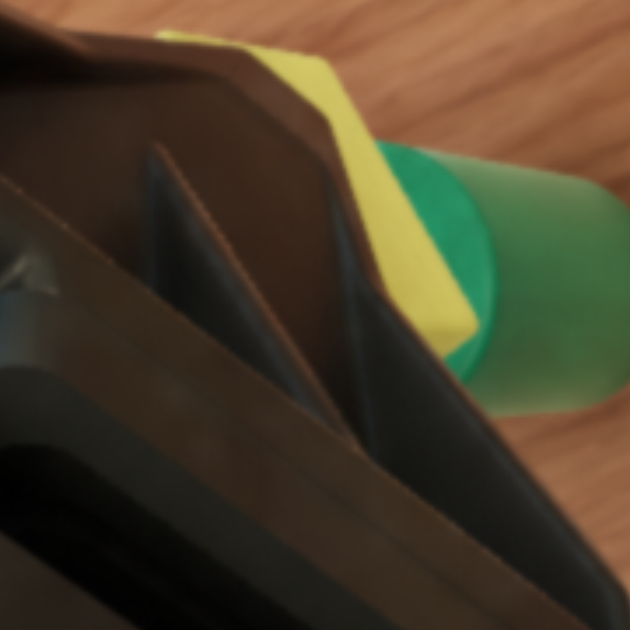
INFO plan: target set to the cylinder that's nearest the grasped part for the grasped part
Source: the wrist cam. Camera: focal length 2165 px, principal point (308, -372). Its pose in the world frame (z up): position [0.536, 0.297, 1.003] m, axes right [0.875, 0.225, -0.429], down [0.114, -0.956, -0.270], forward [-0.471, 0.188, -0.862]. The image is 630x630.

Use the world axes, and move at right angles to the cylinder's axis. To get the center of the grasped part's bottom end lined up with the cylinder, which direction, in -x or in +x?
-x
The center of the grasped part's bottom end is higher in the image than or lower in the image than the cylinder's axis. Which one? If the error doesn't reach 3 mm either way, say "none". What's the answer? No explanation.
none
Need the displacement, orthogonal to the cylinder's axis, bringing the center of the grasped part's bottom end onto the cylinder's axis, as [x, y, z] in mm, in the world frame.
[-2.7, -1.3, 0.0]
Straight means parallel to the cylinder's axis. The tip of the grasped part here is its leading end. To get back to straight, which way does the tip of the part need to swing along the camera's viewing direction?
Away from the camera
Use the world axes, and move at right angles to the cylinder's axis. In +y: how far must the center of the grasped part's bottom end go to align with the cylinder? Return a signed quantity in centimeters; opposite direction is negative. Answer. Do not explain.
-0.1
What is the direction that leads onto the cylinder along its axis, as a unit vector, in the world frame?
[0.00, 0.00, -1.00]
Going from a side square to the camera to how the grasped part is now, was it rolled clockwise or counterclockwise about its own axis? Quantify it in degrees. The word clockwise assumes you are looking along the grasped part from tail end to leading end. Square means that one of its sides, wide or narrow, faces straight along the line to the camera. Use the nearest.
Counterclockwise, 32°
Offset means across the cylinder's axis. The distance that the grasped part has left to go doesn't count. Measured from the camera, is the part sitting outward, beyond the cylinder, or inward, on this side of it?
Inward
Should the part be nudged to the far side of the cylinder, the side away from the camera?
Yes
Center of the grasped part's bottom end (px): (296, 273)
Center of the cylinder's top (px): (364, 282)
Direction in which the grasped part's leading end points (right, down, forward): [0.51, 0.24, 0.83]
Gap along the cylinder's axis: 2.3 cm
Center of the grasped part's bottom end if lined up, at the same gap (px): (268, 280)
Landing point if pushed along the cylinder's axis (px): (390, 276)
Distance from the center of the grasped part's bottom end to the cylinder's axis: 0.3 cm
